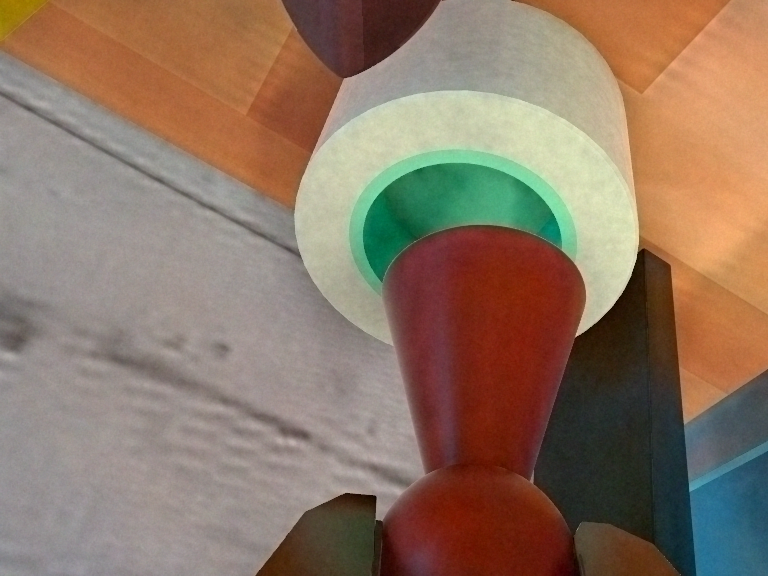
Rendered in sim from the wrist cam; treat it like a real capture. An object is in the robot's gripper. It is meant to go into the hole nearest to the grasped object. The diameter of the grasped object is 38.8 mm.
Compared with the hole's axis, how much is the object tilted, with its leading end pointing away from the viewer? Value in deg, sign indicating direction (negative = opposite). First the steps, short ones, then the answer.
Leading end at (482, 295)
50 mm back along its center line: (475, 542)
If it were straight, that would be at (457, 522)
The difference has a component of 18.6 px away from the viewer
At about 3.64 px/mm, that's 18.6 / 3.64 = 5.1 mm
Its rear end leans asin(5.1 / 50) = 6° that way, so its leading end points toward the viewer
Final answer: -6
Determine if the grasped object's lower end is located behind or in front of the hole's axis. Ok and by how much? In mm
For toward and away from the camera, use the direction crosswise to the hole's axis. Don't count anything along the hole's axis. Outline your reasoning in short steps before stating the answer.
Leading end at (482, 295), hole at (460, 247)
Gap along the axis ≈ 14.5 mm
Pushed straight in, it lands at (487, 248)
Its miss has a component of 2.0 px toward the viewer
Scale that way ≈ 3.78 px/mm
Offset = 2.0 / 3.78 = 0.5 mm
Final answer: 0.5 mm in front
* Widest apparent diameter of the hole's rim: 199 px
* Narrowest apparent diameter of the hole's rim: 155 px
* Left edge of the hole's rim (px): (362, 235)
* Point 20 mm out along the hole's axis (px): (450, 313)
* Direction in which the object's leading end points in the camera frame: [0.10, -0.74, 0.67]
